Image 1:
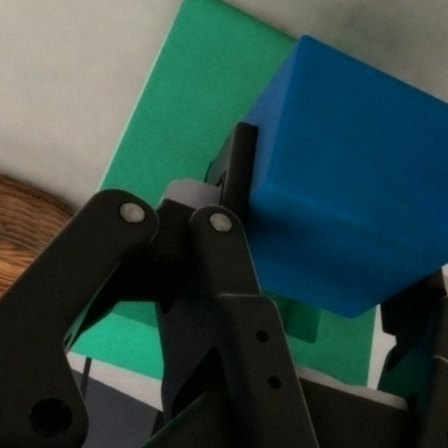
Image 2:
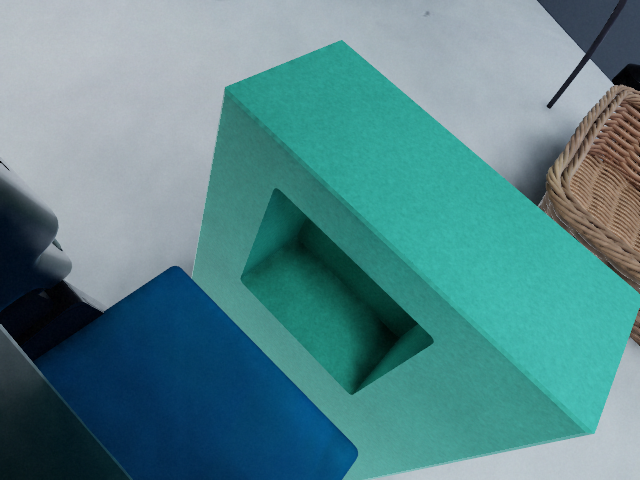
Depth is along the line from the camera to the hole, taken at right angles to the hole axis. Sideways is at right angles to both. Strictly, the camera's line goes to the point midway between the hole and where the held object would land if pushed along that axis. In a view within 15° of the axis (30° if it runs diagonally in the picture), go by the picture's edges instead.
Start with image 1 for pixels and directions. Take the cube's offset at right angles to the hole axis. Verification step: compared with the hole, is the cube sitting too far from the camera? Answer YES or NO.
NO
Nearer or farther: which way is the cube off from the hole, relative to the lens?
Nearer
